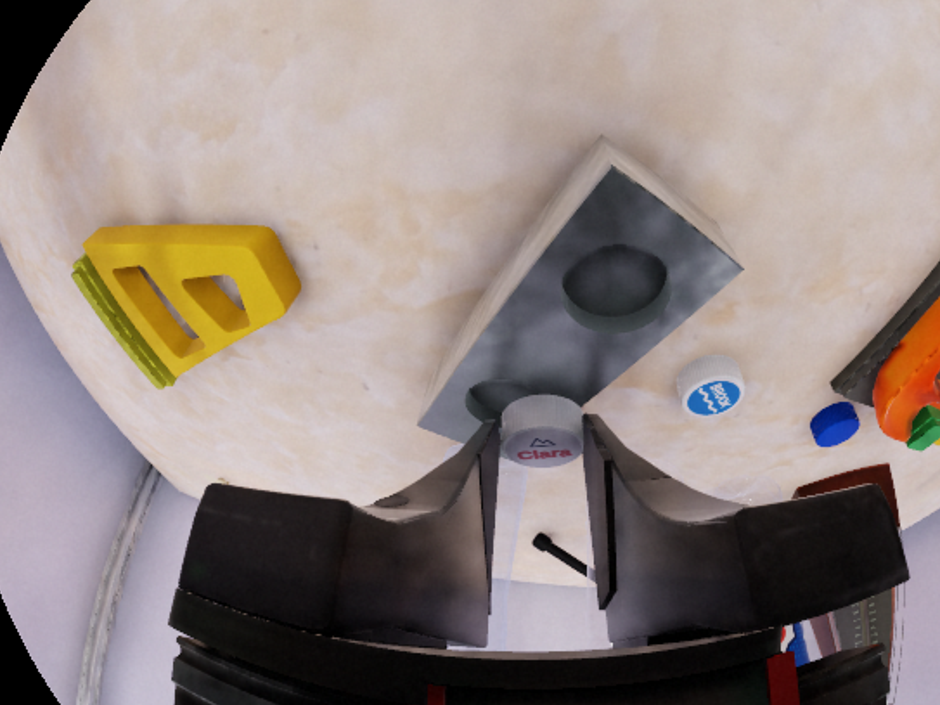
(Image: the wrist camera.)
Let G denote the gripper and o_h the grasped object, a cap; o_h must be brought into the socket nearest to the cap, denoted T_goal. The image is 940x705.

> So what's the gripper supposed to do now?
Tilt the cap's rear end 4 deg left, pivoting on its leading end. Move the cap 14 mm left and 1 mm closer to the camera. Then push it straight in.
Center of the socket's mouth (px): (505, 405)
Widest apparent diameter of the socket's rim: 83 px
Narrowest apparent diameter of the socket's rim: 49 px
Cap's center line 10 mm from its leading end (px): (543, 442)
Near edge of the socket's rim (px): (506, 379)
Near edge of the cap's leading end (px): (546, 394)
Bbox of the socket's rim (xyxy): [464, 379, 547, 428]
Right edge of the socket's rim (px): (546, 409)
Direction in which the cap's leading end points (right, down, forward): [-0.02, -0.75, 0.66]
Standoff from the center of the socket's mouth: 4 mm
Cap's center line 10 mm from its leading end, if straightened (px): (541, 442)
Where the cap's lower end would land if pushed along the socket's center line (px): (543, 410)
